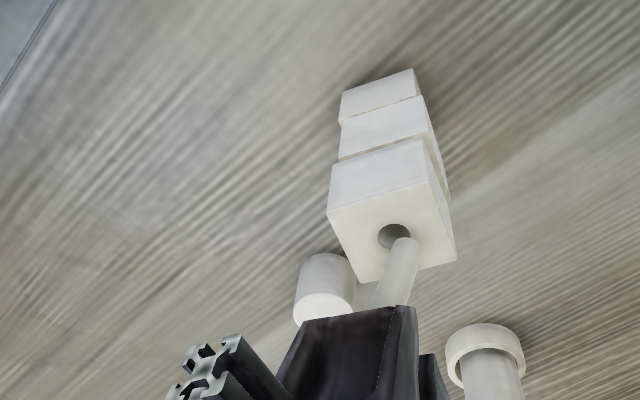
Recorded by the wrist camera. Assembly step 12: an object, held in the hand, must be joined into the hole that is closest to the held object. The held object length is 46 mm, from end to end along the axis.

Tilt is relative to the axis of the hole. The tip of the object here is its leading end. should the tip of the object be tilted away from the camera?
yes

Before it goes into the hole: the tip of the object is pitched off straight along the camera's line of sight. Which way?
Toward the lens

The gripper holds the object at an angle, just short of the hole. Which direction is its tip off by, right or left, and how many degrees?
Right, 17 degrees

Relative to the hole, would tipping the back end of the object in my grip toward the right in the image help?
Yes

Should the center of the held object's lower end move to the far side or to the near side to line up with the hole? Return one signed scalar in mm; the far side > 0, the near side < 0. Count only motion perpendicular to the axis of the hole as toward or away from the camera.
-2.2

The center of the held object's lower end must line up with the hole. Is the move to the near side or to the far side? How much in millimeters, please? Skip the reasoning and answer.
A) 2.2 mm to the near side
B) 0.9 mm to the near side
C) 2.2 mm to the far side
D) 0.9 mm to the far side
A

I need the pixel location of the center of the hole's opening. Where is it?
(393, 237)

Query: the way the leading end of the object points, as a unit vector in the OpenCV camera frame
[0.36, -0.63, 0.68]

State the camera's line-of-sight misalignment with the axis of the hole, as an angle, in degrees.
38 deg

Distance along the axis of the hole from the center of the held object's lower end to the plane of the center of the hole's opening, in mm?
2.1 mm

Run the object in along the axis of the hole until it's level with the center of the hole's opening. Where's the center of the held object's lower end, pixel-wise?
(408, 242)
